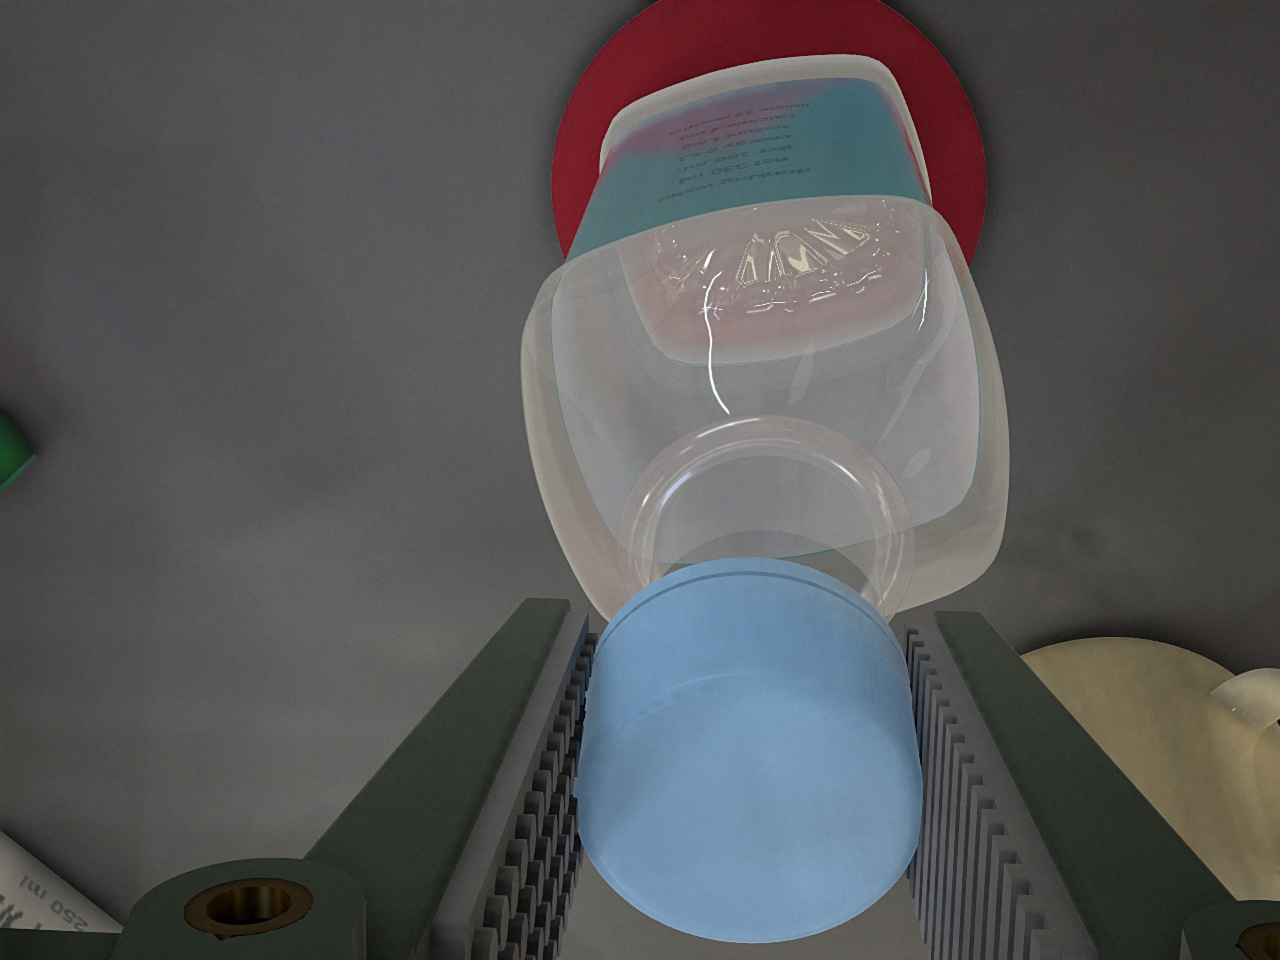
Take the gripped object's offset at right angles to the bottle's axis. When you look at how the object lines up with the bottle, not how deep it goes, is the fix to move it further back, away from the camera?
No

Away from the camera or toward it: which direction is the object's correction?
Toward the camera.

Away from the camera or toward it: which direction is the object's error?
Away from the camera.

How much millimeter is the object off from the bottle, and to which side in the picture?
2 mm to the left

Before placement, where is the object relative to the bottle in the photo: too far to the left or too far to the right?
It's too far to the left.

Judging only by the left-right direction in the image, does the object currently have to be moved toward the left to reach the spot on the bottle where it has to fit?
No
